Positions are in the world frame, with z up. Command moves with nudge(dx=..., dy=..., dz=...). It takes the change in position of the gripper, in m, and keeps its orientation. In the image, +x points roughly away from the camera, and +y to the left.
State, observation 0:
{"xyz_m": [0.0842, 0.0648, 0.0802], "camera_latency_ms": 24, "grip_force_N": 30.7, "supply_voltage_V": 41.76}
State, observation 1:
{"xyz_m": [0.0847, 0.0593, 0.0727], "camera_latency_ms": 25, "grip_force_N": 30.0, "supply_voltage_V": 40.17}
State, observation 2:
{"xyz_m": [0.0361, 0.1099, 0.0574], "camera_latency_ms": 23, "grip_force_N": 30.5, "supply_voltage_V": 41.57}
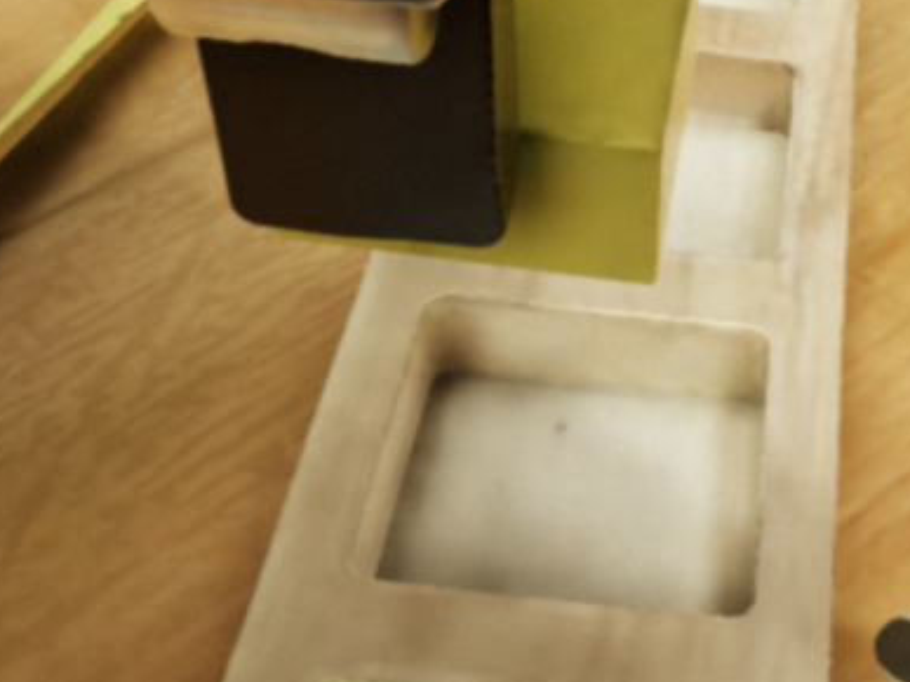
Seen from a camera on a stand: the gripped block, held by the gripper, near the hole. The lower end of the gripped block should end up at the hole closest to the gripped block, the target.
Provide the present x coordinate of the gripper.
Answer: 0.0361 m
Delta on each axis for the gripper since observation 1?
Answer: [-0.0486, 0.0506, -0.0153]
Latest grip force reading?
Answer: 30.5 N
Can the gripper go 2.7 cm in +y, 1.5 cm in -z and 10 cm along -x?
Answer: nudge(dx=-0.1000, dy=0.0270, dz=-0.0150)
